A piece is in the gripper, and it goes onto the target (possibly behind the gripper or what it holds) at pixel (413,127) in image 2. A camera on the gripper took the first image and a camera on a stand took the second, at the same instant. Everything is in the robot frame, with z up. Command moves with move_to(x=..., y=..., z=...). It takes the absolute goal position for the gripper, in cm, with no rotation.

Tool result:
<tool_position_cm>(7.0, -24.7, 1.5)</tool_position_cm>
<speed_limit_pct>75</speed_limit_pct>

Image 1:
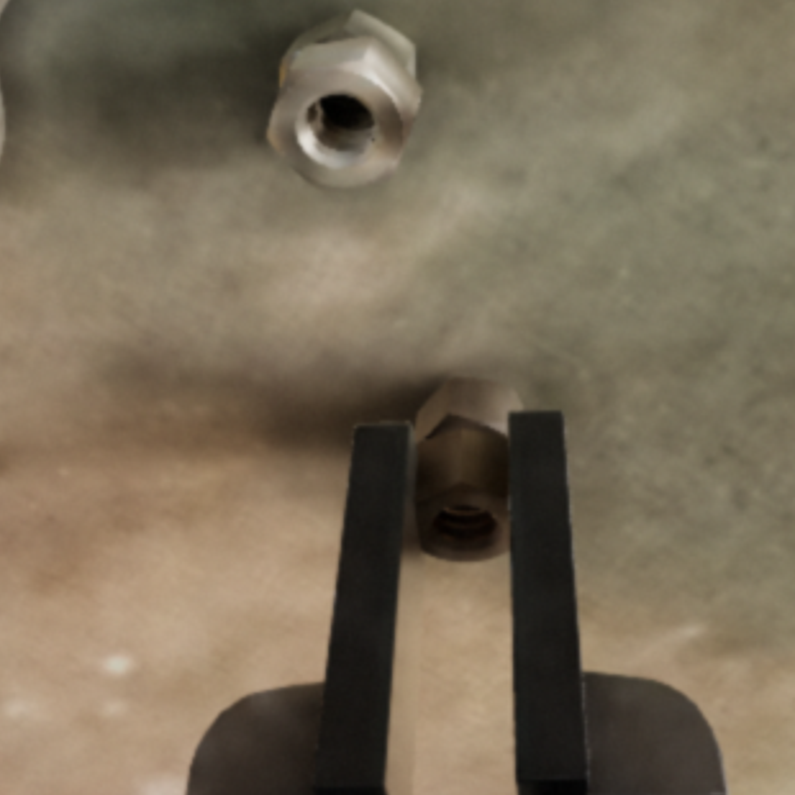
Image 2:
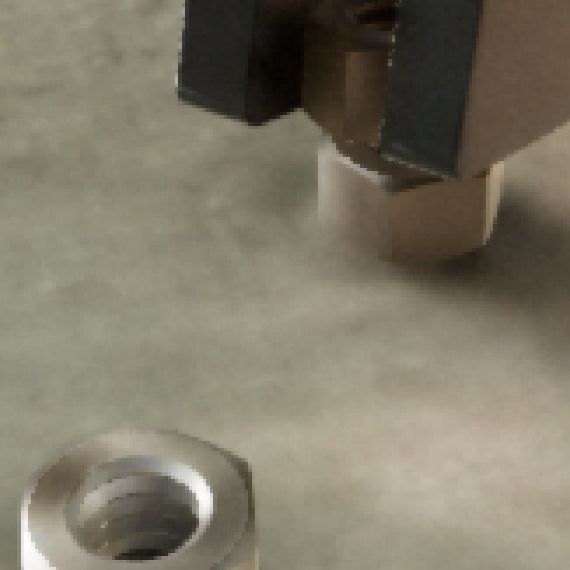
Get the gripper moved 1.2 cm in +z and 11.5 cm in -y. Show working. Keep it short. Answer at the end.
Now at (7.0, -24.7, 1.5)
Move by (0.0, -11.5, 1.2)
x: 7.0 + 0.0 = 7.0
y: -24.7 - 11.5 = -36.2
z: 1.5 + 1.2 = 2.7
Final answer: move_to(x=7.0, y=-36.2, z=2.7)
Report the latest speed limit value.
75%
